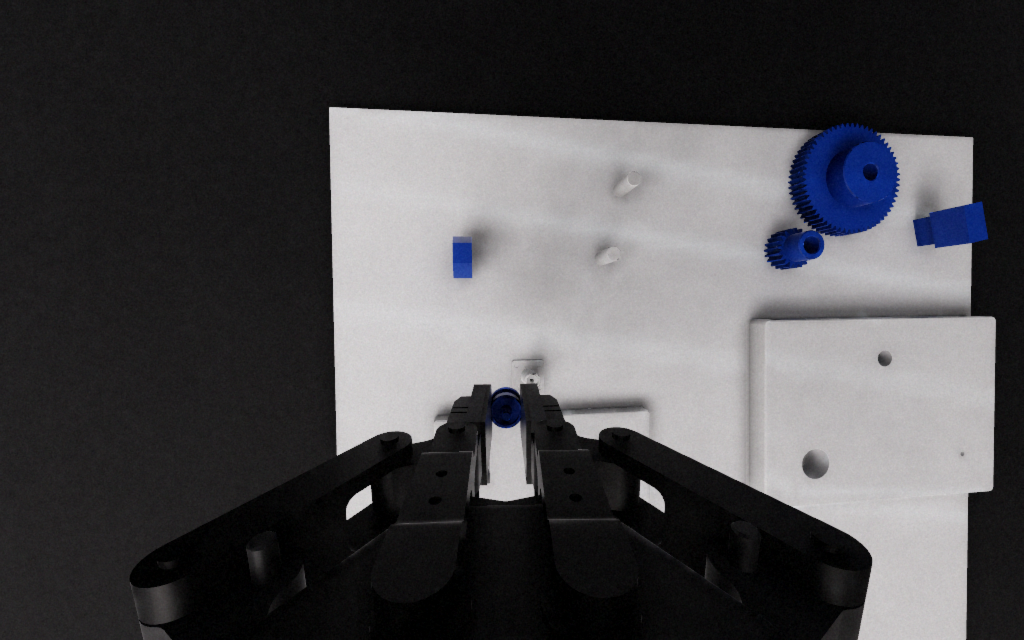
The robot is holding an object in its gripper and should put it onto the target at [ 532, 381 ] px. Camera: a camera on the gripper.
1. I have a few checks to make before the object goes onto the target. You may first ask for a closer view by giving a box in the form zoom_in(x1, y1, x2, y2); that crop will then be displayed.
zoom_in(420, 320, 570, 470)
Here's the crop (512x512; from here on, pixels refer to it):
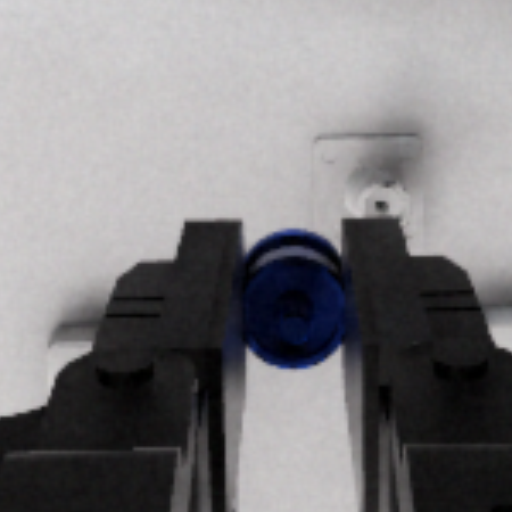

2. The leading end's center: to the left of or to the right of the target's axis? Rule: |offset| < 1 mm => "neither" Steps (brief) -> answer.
Leading end at (293, 284), target at (385, 209)
Gap along the axis ≈ 28.5 mm
Pushed straight on, it lands at (273, 239)
Its miss has a component of 111.7 px to the left
Scale that way ≈ 6.75 px/mm
Offset = 111.7 / 6.75 = 16.5 mm
Final answer: Left

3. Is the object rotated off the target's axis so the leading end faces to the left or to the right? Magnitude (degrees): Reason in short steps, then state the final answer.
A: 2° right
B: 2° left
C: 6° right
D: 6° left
Leading end at (293, 284)
20 mm back along its center line: (293, 325)
If it were straight, that would be at (311, 327)
The difference has a component of 17.8 px to the left
At about 9.05 px/mm, that's 17.8 / 9.05 = 2.0 mm
Its rear end leans asin(2.0 / 20) = 6° that way, so its leading end points to the right
Final answer: C

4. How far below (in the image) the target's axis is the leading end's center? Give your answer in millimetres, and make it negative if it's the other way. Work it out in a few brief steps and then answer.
Leading end at (293, 284), target at (385, 209)
Gap along the axis ≈ 28.5 mm
Pushed straight on, it lands at (273, 239)
Its miss has a component of 27.3 px toward the bottom of the picture
Scale that way ≈ 6.78 px/mm
Offset = 27.3 / 6.78 = 4.0 mm
Final answer: 4.0

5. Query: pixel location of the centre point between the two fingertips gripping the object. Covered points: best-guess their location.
(293, 320)

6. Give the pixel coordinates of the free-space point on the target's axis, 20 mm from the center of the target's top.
(410, 236)

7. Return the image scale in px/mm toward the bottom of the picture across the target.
6.7

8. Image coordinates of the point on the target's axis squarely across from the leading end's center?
(423, 249)
